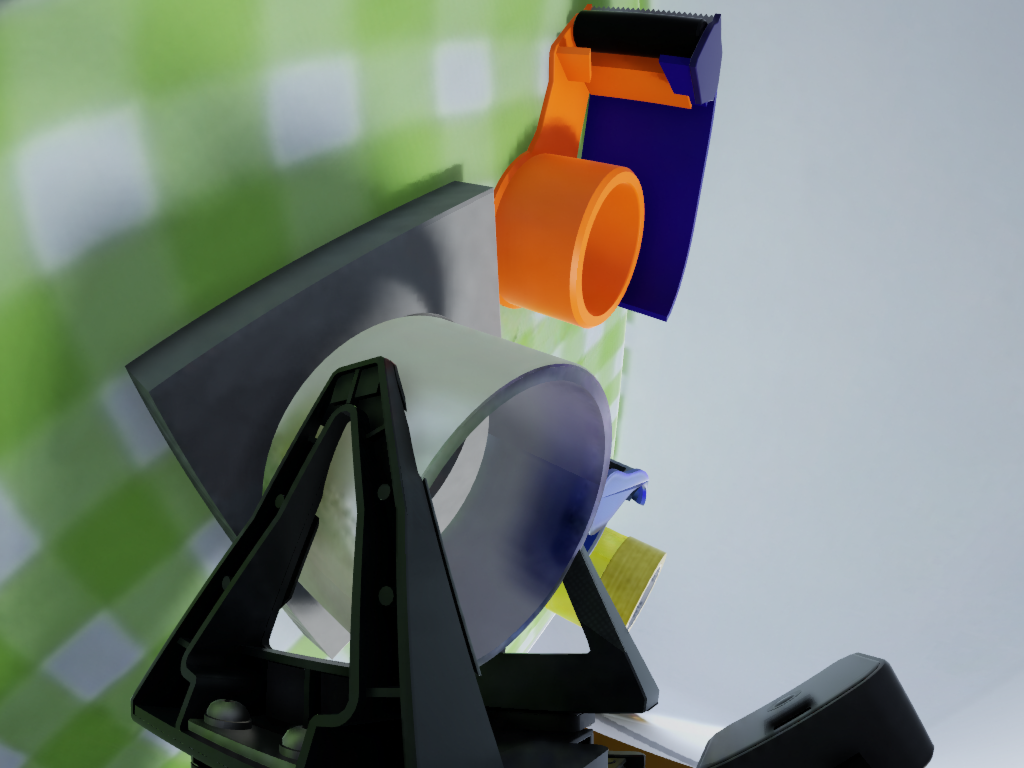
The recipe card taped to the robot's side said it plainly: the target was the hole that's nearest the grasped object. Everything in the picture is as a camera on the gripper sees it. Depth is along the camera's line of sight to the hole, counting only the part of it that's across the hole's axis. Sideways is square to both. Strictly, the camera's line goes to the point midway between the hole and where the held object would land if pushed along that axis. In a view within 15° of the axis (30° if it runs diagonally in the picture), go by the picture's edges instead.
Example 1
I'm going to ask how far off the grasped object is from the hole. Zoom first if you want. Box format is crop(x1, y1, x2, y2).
crop(70, 120, 680, 730)
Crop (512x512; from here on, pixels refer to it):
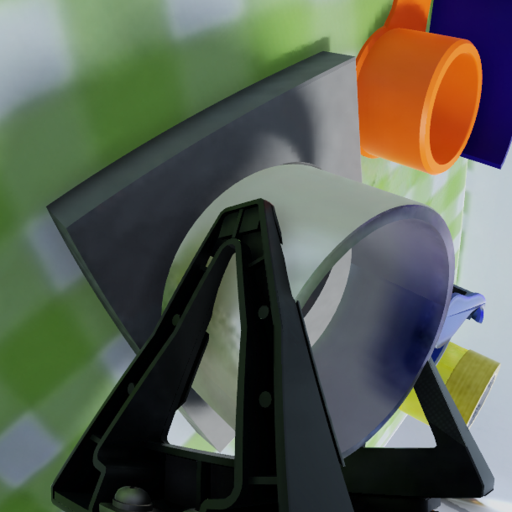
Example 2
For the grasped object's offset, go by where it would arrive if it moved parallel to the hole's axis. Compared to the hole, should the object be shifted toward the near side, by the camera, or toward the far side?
Toward the far side, 28.8 mm.
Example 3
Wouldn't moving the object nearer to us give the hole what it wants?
No
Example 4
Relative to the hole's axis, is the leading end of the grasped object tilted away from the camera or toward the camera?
away
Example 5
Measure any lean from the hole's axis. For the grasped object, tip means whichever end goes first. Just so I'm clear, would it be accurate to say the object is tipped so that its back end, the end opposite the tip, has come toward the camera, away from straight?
Yes
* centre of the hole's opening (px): (277, 265)
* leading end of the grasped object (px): (275, 289)
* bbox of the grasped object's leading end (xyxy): [160, 164, 358, 397]
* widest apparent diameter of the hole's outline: 213 px
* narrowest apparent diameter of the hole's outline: 126 px
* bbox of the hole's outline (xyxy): [192, 161, 341, 358]
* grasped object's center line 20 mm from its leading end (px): (316, 315)
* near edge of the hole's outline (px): (213, 226)
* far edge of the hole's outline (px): (321, 292)
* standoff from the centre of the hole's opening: 24.0 mm
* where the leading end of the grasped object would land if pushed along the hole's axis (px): (227, 261)
